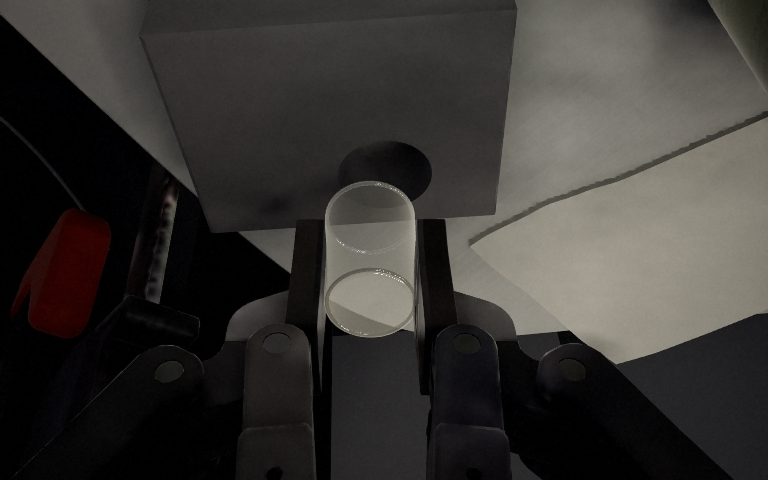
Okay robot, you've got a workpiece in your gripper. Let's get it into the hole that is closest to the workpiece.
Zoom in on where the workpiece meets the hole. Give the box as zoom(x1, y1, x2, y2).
zoom(230, 50, 570, 390)
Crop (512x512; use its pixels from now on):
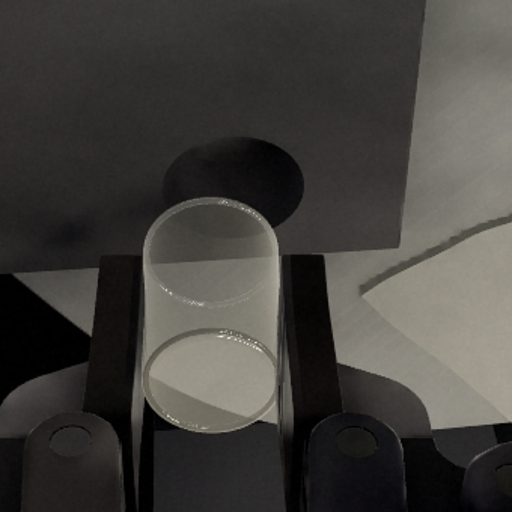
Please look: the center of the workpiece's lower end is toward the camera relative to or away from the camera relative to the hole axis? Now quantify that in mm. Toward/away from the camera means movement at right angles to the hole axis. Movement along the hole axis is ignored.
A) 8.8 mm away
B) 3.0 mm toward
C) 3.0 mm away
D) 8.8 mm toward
A
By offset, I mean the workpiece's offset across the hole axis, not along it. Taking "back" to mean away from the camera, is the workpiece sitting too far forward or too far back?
too far back
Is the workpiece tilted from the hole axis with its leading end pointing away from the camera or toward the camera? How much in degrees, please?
Away, 11.5°
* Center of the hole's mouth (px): [233, 190]
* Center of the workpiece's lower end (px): [210, 252]
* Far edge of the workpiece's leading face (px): [213, 304]
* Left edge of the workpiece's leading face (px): [143, 255]
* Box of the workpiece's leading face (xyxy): [143, 196, 277, 304]
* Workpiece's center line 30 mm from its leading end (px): [212, 367]
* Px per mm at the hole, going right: 5.7
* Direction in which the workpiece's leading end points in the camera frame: [-0.03, -0.62, 0.78]
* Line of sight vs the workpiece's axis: 36.5°
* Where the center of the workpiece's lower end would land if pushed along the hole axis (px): [209, 225]
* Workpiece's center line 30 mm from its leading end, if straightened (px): [216, 391]
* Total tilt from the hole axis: 11.5°
